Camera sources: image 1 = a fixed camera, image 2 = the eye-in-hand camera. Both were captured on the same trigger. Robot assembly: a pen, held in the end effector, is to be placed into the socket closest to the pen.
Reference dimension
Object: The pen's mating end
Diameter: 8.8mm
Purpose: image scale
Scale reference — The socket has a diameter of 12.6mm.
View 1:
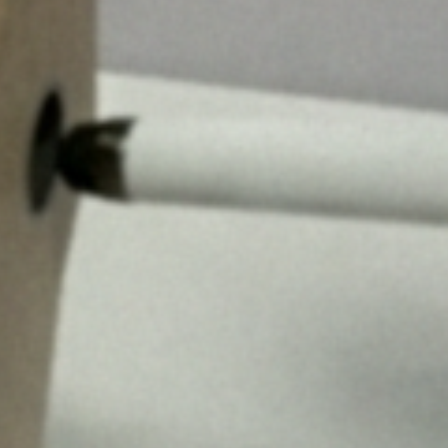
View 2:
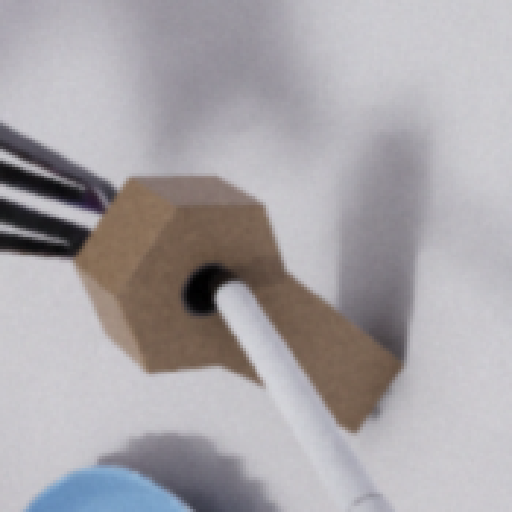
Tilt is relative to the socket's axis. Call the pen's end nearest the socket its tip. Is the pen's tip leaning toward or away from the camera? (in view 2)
It's leaning away from the camera.
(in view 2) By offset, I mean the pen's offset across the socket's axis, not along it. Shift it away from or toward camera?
Toward
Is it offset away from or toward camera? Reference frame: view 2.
Away
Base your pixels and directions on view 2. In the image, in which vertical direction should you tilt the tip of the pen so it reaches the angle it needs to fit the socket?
Down
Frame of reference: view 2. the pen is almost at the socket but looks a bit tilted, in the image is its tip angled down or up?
its tip is angled up.
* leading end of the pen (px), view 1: [59, 157]
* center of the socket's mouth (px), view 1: [46, 152]
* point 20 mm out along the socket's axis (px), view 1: [250, 181]
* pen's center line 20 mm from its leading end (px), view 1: [251, 167]
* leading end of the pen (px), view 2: [220, 278]
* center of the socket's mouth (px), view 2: [207, 290]
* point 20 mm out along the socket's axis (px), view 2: [250, 322]
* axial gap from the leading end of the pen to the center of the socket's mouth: 0 mm
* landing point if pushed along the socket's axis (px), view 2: [219, 277]
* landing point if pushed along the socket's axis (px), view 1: [56, 156]
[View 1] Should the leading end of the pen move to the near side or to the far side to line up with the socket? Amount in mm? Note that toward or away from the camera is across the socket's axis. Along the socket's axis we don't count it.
near side, 4 mm
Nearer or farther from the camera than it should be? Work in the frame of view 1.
farther
